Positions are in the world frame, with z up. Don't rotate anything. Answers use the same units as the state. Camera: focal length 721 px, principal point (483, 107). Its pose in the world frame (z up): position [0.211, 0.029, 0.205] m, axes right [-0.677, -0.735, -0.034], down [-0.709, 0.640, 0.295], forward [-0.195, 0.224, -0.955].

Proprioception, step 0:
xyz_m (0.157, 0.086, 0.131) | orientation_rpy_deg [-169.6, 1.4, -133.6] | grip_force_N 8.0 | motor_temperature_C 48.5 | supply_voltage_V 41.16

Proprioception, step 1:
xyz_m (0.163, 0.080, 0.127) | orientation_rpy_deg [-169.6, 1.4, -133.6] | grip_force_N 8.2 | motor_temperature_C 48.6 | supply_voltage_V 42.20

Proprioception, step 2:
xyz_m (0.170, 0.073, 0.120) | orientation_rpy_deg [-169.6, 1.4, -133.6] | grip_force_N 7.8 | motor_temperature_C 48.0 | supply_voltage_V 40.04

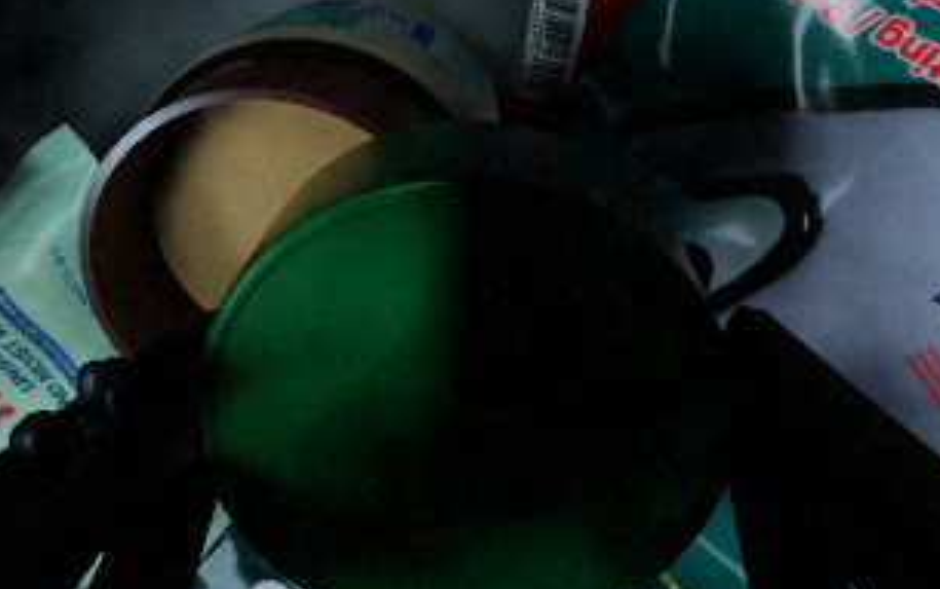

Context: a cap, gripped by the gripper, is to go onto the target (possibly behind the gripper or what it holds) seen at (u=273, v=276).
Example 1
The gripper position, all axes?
(0.170, 0.073, 0.120)

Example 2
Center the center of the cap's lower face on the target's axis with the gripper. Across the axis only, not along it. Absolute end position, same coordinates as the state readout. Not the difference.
(0.196, 0.090, 0.120)

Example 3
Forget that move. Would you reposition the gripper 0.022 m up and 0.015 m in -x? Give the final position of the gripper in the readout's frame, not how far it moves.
(0.155, 0.073, 0.142)
